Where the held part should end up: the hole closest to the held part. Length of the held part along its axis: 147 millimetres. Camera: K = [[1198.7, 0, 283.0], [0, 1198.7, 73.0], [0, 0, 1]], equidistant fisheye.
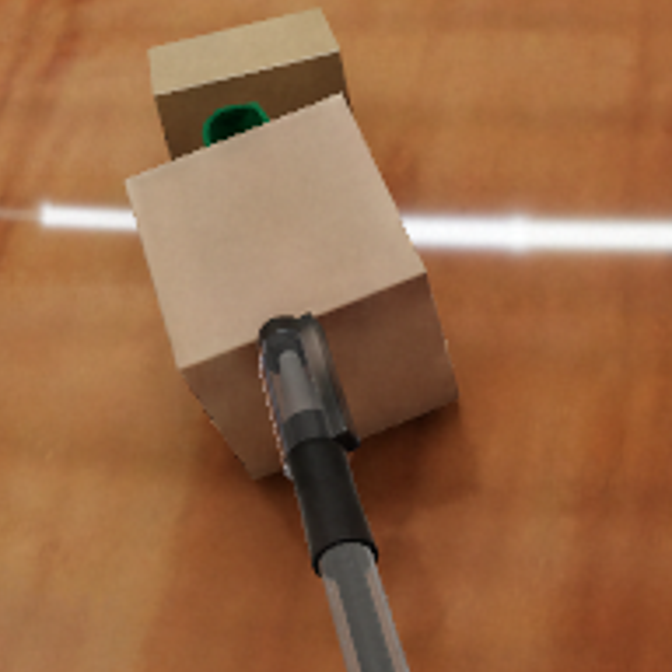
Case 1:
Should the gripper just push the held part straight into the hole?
Yes. It's lined up and straight, so guide it straight in.
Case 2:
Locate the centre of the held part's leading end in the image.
(286, 332)
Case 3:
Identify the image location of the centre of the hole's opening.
(236, 129)
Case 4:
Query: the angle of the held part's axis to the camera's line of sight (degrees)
38 degrees
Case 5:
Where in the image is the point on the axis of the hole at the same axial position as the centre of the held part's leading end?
(286, 331)
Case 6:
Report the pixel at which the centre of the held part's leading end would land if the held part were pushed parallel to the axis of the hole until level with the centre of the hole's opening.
(236, 129)
